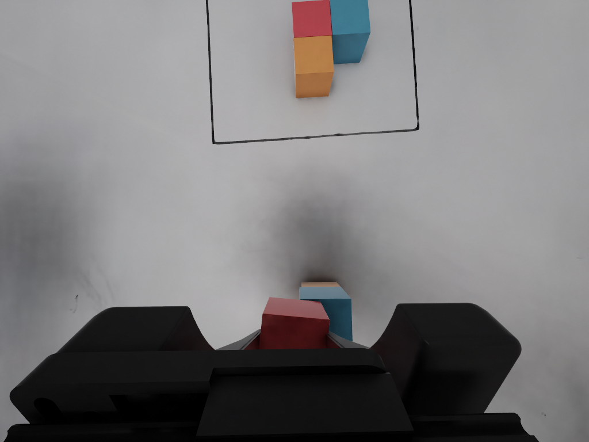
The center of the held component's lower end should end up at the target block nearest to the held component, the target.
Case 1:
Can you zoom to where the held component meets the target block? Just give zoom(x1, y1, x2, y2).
zoom(200, 230, 410, 440)
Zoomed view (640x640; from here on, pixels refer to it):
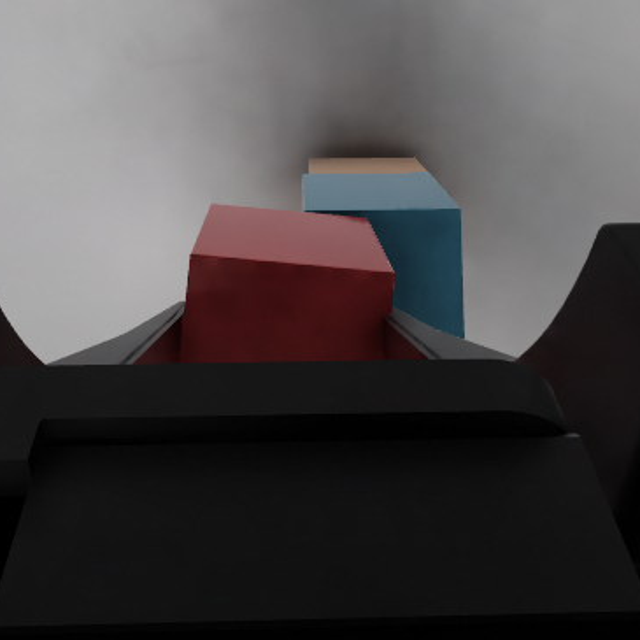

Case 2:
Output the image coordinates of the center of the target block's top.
x=384, y=290

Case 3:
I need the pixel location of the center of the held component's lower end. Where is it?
x=281, y=292

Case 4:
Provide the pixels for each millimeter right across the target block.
4.0

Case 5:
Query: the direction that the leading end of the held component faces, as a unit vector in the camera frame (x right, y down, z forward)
[-0.02, 0.10, 0.99]

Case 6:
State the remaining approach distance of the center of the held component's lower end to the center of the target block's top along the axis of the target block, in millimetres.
1.8 mm

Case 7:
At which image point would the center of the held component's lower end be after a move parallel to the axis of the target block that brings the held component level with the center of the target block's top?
x=281, y=289

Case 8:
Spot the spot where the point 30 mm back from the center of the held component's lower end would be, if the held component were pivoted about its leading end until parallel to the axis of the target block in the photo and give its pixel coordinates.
x=278, y=353

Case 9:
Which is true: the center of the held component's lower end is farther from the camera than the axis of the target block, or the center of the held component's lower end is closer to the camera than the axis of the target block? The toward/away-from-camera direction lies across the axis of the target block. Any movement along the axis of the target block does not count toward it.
closer

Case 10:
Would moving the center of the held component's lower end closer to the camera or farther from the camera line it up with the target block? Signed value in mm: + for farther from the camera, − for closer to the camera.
+3.5

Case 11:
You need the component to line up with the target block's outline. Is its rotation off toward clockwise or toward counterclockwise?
It's off toward clockwise.

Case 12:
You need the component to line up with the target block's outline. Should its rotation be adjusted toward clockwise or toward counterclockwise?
It should be adjusted toward counterclockwise.

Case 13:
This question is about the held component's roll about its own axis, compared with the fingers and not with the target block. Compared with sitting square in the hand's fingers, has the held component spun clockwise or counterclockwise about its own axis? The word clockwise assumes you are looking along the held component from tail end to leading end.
clockwise

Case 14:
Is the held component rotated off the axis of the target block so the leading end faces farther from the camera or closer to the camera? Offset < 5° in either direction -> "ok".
ok

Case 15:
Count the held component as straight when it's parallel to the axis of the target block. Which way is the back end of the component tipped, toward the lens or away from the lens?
Toward the lens
